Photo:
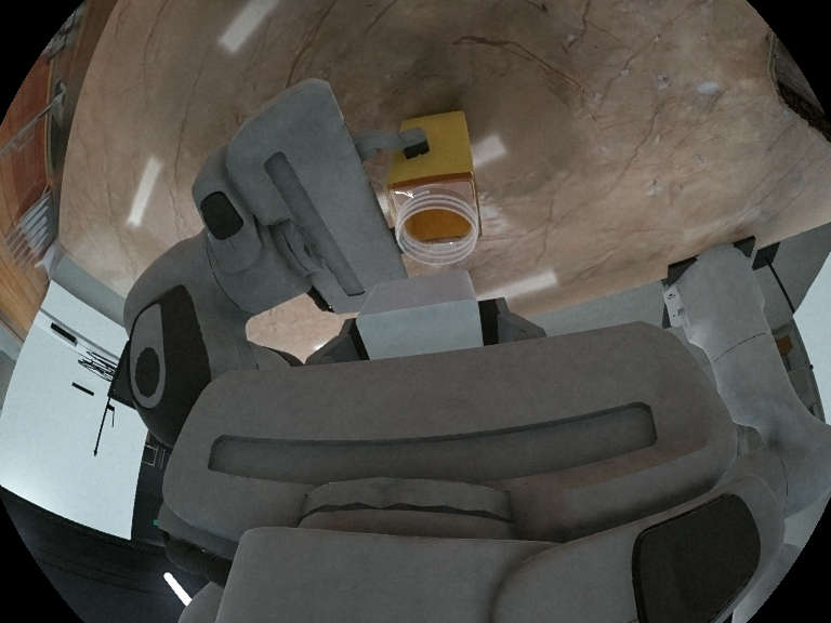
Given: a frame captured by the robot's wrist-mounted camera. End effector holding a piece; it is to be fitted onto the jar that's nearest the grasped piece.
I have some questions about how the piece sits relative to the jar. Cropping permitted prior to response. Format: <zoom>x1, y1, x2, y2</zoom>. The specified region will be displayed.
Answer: <zoom>270, 140, 530, 400</zoom>
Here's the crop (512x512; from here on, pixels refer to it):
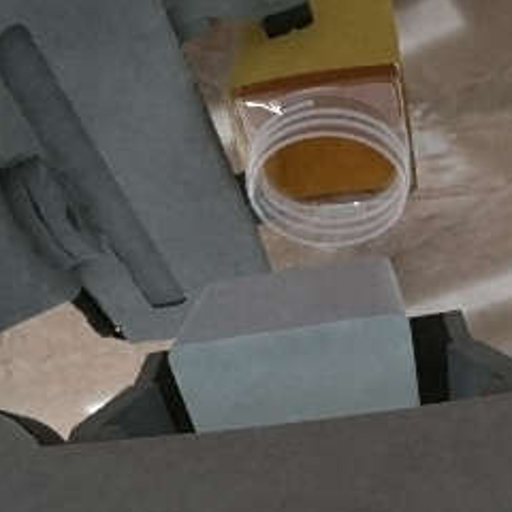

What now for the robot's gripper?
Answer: Tilt the piece's back end 25° away from the camera, pivoting on its leading end. Move the piece 3 mm right and 19 mm toward the camera. Then slide it straight on.

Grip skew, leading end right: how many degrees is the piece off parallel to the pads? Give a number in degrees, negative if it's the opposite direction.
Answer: +1

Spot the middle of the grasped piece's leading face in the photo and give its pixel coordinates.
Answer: (312, 348)

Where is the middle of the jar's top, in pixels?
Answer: (328, 195)

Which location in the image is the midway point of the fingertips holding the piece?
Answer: (305, 350)

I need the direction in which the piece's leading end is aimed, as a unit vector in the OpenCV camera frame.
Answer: [0.08, -0.53, 0.84]

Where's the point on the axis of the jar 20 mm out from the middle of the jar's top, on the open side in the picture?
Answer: (327, 244)

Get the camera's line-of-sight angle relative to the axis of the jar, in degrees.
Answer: 44

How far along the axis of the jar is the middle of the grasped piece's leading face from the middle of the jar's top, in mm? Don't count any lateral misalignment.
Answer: 42 mm

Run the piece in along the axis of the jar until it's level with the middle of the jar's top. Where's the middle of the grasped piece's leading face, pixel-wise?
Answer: (317, 237)
